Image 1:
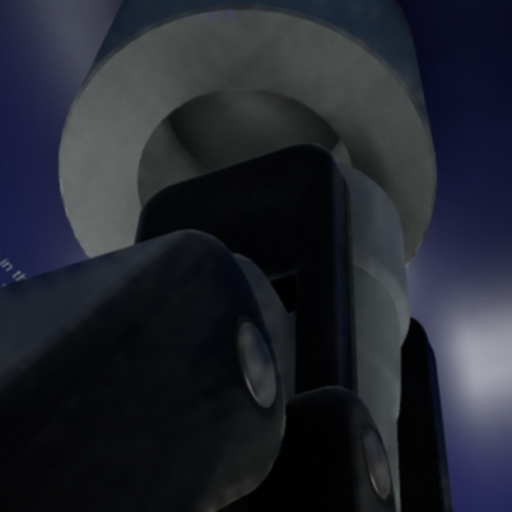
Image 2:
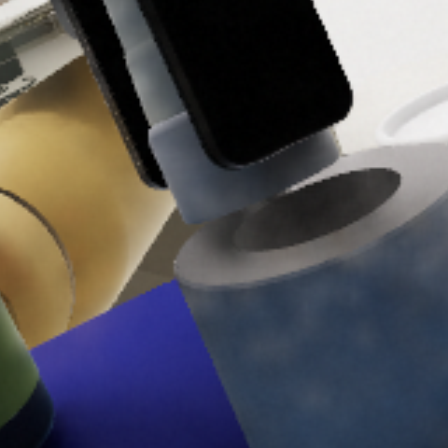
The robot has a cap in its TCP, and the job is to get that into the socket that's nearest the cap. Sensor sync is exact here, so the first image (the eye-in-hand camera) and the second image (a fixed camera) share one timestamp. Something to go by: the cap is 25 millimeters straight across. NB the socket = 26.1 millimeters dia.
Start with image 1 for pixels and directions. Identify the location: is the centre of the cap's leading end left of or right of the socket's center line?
right

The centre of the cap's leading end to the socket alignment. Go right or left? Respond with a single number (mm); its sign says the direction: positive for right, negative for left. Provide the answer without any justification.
-6.3

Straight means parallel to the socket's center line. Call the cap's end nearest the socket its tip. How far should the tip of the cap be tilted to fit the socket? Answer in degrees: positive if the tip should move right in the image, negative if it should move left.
+2°

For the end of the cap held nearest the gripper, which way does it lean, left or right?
right
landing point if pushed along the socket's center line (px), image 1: (295, 218)

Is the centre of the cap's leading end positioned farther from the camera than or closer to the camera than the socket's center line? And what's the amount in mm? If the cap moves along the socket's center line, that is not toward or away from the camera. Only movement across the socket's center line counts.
farther, 3.5 mm

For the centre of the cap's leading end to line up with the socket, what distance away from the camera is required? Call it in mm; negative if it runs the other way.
-3.5
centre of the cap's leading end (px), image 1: (294, 237)
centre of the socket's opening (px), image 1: (245, 188)
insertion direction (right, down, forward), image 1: [0.06, -0.51, 0.86]
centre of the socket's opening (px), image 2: (316, 207)
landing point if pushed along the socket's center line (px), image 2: (274, 217)

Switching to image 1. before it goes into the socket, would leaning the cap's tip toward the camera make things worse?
yes
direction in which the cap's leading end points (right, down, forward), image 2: [0.41, 0.91, 0.01]
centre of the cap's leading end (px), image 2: (263, 190)
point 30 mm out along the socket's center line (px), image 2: (237, 14)

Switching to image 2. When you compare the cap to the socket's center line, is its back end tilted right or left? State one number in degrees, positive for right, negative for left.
-2
